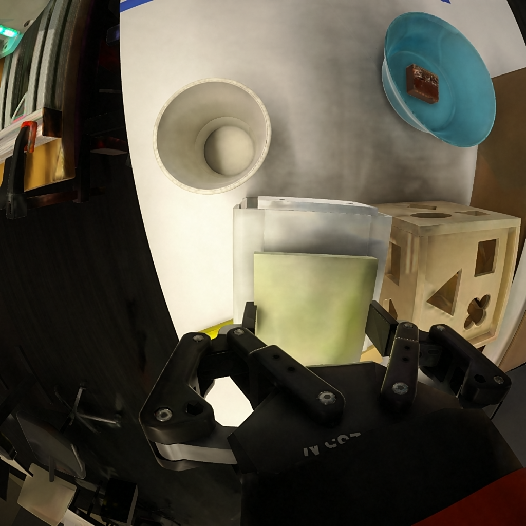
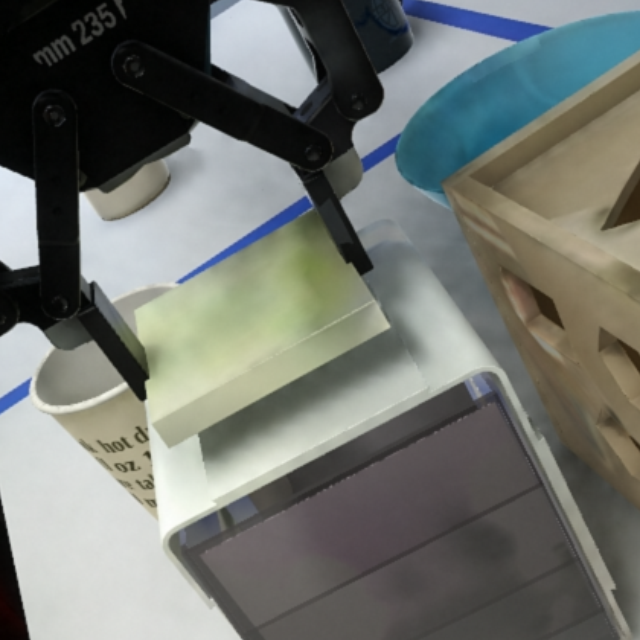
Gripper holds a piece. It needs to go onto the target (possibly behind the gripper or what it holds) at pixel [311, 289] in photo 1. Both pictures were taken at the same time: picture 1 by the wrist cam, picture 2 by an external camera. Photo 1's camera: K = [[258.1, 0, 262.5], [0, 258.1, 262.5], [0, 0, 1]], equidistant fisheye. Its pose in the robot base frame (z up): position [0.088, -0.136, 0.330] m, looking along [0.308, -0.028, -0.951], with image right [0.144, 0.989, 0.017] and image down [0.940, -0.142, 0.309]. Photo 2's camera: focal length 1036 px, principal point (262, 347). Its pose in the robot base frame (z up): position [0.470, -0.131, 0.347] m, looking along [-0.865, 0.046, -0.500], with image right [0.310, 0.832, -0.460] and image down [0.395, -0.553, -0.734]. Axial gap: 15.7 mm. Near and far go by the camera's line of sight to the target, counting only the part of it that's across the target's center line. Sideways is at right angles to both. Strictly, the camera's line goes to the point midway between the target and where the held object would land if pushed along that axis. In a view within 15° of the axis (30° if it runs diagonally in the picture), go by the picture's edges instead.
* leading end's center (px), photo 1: (311, 311)
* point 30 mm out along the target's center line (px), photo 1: (320, 309)
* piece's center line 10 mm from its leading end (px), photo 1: (314, 318)
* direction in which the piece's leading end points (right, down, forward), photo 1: [0.00, -0.29, 0.96]
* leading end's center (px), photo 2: (256, 330)
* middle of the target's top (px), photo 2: (277, 348)
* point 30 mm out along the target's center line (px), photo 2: (236, 281)
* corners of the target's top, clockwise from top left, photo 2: (165, 322), (337, 226), (431, 385), (198, 509)
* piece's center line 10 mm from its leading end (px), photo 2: (241, 306)
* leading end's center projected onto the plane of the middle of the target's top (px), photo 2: (277, 364)
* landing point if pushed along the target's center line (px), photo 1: (307, 301)
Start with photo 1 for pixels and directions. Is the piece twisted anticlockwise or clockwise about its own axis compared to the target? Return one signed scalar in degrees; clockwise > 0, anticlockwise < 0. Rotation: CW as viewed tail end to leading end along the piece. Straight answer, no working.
-1
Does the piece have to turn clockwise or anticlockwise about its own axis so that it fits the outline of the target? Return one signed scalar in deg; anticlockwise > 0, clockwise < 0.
-1
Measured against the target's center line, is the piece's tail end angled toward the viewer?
yes
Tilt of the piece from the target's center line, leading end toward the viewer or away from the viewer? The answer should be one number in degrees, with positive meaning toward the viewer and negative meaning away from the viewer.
-2
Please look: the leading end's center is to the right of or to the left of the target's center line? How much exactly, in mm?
6 mm left
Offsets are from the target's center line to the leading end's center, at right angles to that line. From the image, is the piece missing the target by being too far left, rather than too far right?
Yes
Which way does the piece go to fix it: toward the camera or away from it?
Toward the camera, 8 mm.
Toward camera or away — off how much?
8 mm away from the camera.
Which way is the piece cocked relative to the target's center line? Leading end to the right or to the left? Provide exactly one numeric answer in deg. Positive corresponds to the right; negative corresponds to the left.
0
